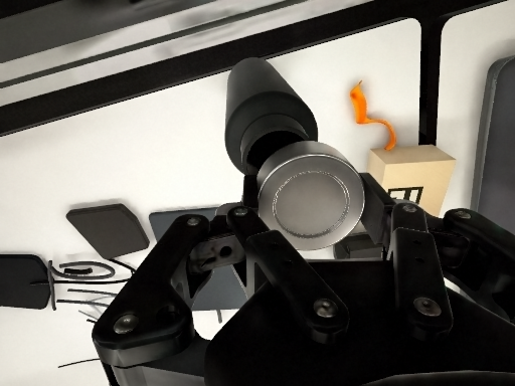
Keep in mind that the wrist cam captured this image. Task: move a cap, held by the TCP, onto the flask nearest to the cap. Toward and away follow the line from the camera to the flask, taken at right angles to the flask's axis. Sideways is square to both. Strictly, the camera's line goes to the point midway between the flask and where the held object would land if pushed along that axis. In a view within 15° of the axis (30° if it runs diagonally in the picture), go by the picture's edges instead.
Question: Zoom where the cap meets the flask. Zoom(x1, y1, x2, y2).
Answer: zoom(180, 50, 390, 260)
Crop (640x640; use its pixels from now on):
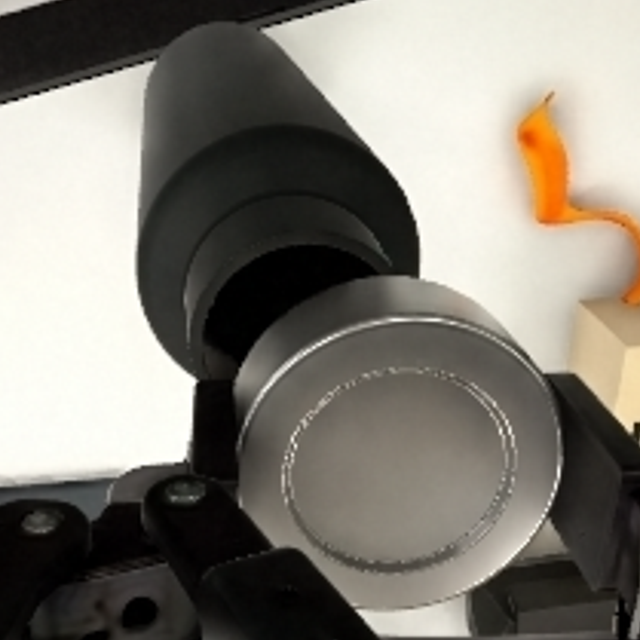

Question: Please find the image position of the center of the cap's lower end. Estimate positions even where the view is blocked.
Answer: (377, 421)

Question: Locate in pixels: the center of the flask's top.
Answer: (302, 342)

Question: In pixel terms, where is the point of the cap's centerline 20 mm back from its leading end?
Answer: (397, 471)

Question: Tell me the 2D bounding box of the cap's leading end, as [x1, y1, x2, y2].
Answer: [228, 275, 528, 548]

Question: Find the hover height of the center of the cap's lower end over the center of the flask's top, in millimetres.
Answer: 28.8 mm

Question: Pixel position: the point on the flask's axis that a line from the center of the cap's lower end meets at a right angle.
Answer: (323, 406)

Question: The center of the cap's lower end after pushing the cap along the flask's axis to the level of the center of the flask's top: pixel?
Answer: (349, 356)

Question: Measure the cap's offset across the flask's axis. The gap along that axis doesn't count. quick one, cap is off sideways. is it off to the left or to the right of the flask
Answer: to the right

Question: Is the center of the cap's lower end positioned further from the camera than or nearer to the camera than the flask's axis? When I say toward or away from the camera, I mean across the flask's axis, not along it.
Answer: Further

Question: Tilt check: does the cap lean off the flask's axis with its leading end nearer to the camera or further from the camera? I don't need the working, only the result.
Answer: Further

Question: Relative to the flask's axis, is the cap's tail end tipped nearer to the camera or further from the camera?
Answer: Nearer

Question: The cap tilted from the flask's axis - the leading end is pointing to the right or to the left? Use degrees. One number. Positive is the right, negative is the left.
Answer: 1
